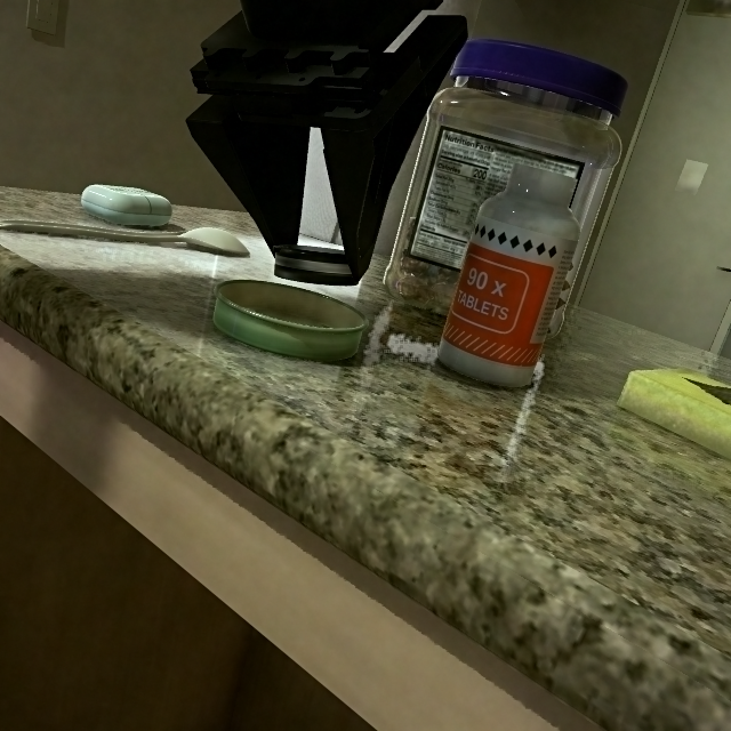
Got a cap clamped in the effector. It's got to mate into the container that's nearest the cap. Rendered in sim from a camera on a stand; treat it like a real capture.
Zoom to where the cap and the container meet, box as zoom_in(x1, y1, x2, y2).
zoom_in(180, 180, 500, 500)
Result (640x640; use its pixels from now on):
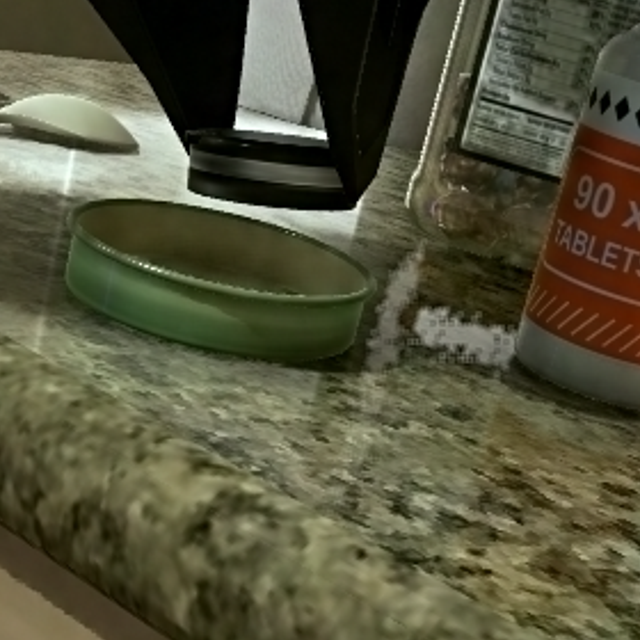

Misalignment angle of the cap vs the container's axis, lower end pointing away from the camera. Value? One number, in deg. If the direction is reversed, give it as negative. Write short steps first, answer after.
If it were straight, the cap would be seen about 79° from end-on
It's seen about 84° from end-on
Its back end leans 84 - 79 = 5° away from the camera, so its lower end points towards the camera
Answer: -5

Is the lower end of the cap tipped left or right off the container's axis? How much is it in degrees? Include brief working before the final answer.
Lower end at (272, 198)
10 mm back along its center line: (276, 156)
If it were straight, that would be at (281, 157)
The difference has a component of 5.3 px left
At about 4.27 px/mm, that's 5.3 / 4.27 = 1.2 mm
Its back end leans asin(1.2 / 10) = 7° that way, so its lower end points right
Answer: right, 7 degrees

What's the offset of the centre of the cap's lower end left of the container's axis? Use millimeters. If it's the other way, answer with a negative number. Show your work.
Lower end at (272, 198), container at (225, 245)
Gap along the axis ≈ 12.5 mm
Pushed straight in, it lands at (260, 248)
Its miss has a component of 34.8 px right
Scale that way ≈ 4.23 px/mm
Offset = 34.8 / 4.23 = 8.2 mm
Answer: -8.2
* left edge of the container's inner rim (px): (79, 210)
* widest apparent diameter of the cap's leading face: 171 px
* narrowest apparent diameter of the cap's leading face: 18 px
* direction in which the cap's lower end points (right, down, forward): [-0.12, 0.97, 0.22]
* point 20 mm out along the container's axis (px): (244, 162)
